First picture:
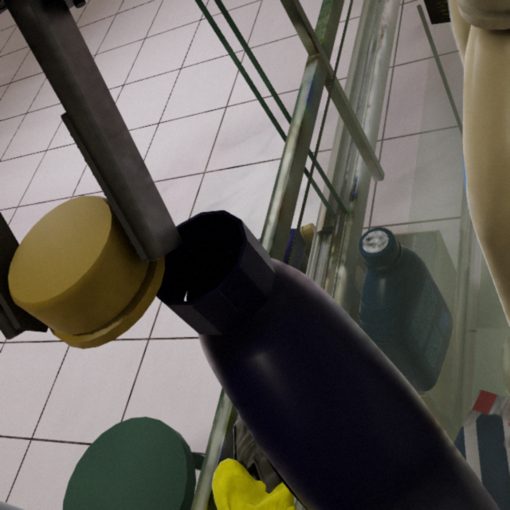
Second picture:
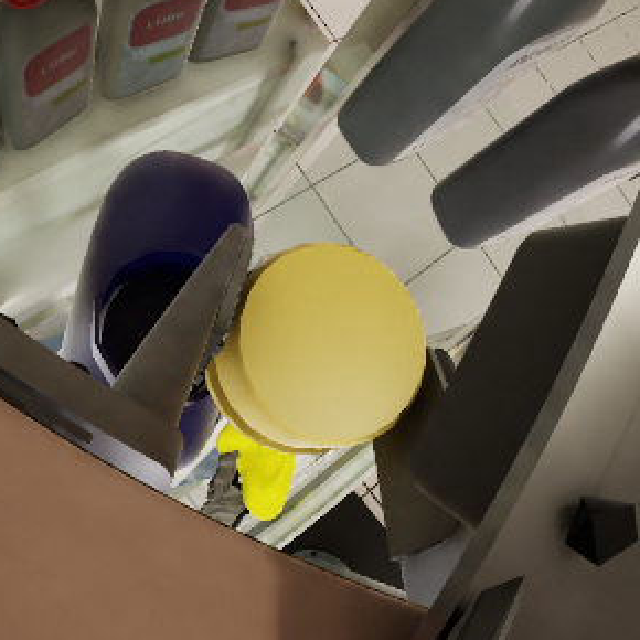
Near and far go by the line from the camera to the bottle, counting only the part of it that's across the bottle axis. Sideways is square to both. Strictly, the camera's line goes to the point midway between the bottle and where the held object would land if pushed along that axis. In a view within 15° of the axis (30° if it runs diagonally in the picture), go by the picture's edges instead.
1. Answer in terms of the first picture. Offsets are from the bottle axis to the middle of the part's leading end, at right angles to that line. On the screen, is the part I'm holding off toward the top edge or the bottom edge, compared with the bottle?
bottom
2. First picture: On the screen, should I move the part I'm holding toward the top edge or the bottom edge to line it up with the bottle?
top
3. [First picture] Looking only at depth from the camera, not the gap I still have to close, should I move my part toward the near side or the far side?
Toward the near side.
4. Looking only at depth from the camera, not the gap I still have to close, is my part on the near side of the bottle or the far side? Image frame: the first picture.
It's on the far side.
